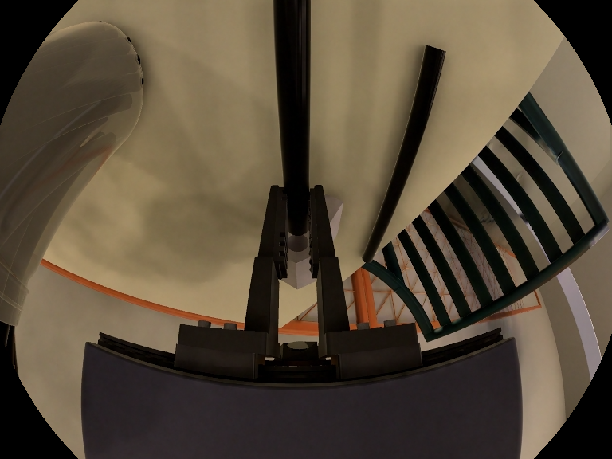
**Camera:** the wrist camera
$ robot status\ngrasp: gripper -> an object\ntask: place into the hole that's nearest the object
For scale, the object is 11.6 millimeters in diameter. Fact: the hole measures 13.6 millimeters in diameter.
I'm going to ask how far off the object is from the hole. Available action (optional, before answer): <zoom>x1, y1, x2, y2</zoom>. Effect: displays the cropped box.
<zoom>230, 150, 380, 300</zoom>
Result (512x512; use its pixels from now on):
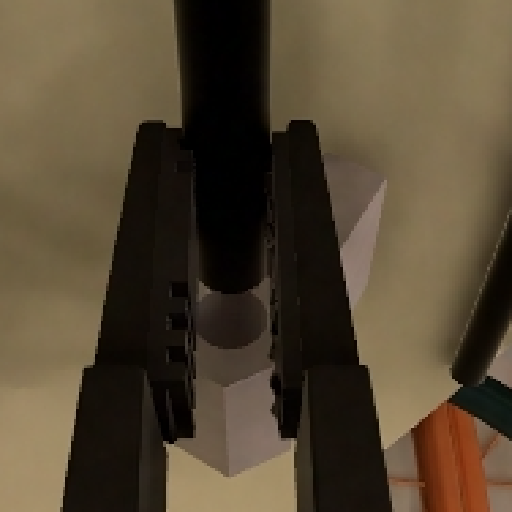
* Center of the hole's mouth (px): [230, 317]
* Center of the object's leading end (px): [231, 265]
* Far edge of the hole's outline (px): [229, 287]
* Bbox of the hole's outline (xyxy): [193, 287, 267, 348]
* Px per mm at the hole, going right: 5.6
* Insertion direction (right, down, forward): [-0.01, 0.63, 0.78]
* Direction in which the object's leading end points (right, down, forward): [0.00, 0.65, 0.76]
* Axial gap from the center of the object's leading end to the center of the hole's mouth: 20 mm
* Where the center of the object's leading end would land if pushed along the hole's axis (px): [233, 336]
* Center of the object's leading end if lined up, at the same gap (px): [227, 245]
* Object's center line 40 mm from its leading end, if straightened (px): [226, 49]
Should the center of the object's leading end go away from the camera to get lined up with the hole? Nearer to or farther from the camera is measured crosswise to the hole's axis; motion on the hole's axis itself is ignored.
Yes
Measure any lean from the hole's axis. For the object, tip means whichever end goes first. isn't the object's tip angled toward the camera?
yes
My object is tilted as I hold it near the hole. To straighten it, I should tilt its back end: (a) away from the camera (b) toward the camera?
b
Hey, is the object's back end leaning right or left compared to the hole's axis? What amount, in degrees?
Left, 1°
